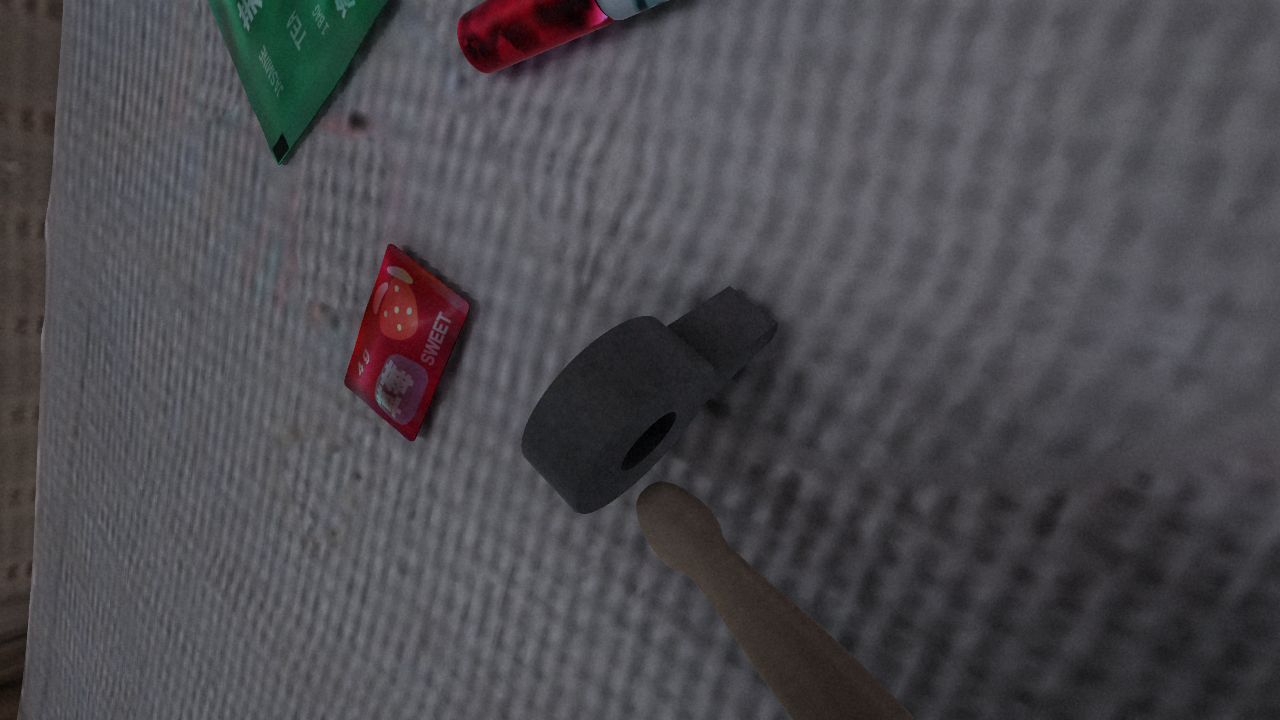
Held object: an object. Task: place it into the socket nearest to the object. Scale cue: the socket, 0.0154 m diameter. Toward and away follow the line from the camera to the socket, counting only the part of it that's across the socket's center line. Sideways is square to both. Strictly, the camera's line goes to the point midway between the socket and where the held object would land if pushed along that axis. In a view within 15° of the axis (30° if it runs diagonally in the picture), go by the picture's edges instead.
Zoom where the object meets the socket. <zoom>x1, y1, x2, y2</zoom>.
<zoom>530, 340, 910, 720</zoom>
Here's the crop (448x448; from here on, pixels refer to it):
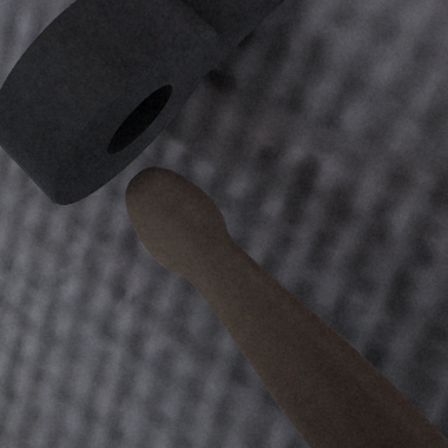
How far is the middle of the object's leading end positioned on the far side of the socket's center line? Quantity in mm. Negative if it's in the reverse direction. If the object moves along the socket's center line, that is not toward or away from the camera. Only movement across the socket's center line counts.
5.5
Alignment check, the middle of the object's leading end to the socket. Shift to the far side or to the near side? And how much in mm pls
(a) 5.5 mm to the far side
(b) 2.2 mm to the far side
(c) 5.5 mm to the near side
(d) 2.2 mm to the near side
c
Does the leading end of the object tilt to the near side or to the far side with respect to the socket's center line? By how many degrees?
Far side, 3°
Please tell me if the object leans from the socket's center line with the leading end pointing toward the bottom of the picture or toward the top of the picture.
Up
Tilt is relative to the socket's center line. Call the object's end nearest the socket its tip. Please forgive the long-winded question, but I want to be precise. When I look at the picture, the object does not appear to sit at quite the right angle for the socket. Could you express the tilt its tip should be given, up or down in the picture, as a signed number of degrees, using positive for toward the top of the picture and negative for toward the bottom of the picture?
-3°
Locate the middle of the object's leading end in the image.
(136, 176)
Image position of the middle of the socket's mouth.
(140, 119)
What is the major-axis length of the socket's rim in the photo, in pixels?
92 px
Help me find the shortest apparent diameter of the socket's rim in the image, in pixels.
22 px
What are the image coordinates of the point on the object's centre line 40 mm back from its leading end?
(314, 375)
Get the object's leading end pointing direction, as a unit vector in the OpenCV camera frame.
[-0.65, -0.64, 0.40]
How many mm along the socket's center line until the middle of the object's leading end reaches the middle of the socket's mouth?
4.9 mm
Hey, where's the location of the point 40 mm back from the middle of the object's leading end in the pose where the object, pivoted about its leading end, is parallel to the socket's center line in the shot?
(323, 362)
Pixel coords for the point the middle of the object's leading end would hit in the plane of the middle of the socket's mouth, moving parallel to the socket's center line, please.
(116, 156)
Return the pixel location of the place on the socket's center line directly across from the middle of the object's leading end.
(161, 139)
